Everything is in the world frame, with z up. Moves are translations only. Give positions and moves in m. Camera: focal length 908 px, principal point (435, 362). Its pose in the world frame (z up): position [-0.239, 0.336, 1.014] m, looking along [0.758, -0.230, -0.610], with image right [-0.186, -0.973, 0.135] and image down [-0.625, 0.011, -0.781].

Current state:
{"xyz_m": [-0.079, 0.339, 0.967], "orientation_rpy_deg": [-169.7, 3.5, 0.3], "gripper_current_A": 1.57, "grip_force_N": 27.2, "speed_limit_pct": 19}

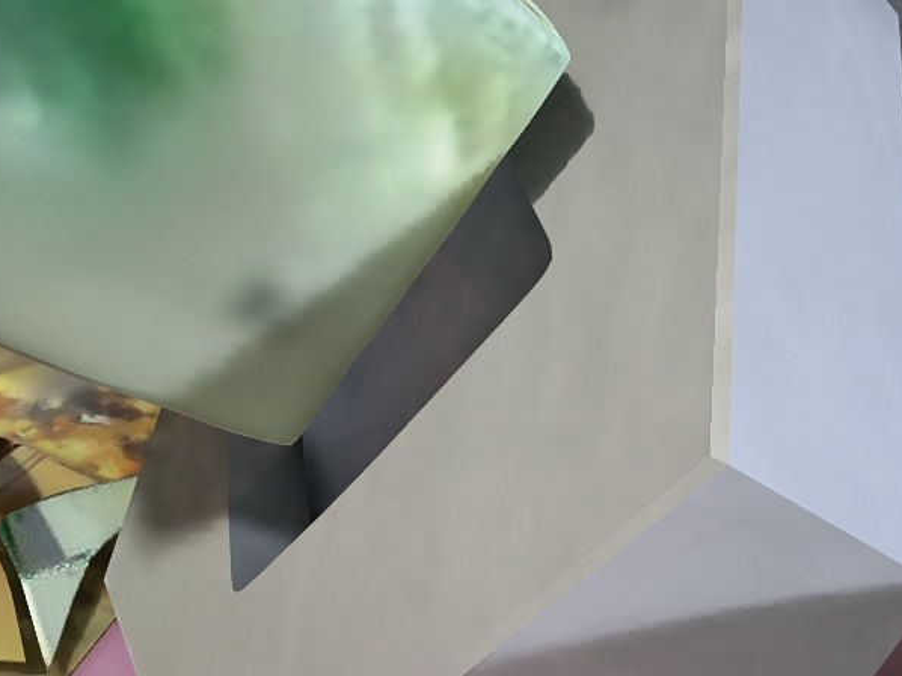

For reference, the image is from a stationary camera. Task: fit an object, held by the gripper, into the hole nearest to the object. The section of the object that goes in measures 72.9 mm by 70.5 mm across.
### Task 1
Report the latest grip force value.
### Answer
27.2 N

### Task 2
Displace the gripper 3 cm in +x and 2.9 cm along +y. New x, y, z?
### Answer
[-0.049, 0.368, 0.967]
